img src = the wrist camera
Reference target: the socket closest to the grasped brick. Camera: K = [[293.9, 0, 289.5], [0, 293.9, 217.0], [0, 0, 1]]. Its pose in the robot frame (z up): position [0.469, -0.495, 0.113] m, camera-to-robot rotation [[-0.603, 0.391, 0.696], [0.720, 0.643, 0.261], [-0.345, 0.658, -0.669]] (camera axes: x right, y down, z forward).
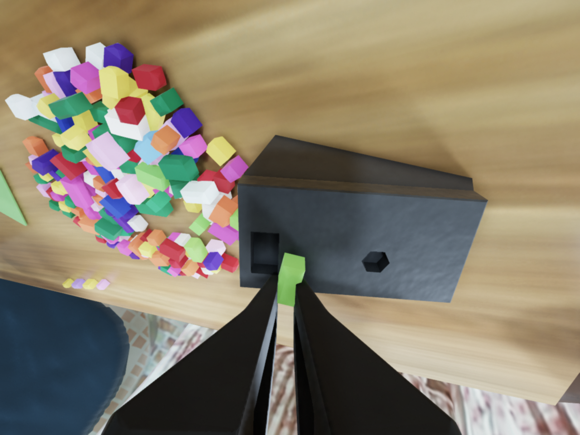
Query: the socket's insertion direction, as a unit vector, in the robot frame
[0.43, 0.00, -0.90]
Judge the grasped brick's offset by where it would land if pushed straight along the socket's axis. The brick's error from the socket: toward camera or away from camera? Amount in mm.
Away from camera, 4.9 mm.
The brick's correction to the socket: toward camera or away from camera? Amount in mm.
Toward camera, 4.9 mm.
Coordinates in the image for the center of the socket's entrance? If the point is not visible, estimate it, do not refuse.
(264, 253)
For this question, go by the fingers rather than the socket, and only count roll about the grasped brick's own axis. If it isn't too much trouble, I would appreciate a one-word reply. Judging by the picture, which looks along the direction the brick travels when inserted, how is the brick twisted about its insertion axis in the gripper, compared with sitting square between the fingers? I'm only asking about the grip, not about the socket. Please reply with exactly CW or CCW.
CW
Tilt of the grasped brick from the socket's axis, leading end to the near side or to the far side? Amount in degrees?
4 degrees to the far side
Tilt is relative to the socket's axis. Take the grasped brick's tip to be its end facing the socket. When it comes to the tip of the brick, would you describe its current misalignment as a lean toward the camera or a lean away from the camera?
Away
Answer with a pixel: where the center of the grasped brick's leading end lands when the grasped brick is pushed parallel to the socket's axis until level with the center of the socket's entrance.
(290, 268)
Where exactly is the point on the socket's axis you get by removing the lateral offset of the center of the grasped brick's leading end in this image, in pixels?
(263, 257)
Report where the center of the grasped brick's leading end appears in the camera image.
(289, 272)
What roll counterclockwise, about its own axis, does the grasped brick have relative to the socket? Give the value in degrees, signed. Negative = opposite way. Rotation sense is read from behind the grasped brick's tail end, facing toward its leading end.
-11
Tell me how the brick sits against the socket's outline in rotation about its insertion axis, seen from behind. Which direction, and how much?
Clockwise, 11 degrees
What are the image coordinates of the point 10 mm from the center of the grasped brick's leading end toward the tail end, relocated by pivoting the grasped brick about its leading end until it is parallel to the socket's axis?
(288, 289)
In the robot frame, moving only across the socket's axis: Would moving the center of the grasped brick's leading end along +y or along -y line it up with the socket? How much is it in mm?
11.7 mm -y
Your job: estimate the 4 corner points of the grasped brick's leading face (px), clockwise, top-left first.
(284, 252), (304, 257), (294, 291), (275, 287)
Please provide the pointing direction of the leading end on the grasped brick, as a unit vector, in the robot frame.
[0.49, 0.04, -0.87]
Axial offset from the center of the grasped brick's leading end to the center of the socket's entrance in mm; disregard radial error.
2.8 mm
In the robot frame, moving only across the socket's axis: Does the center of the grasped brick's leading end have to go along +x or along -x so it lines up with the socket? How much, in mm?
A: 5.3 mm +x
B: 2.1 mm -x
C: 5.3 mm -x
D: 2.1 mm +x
D
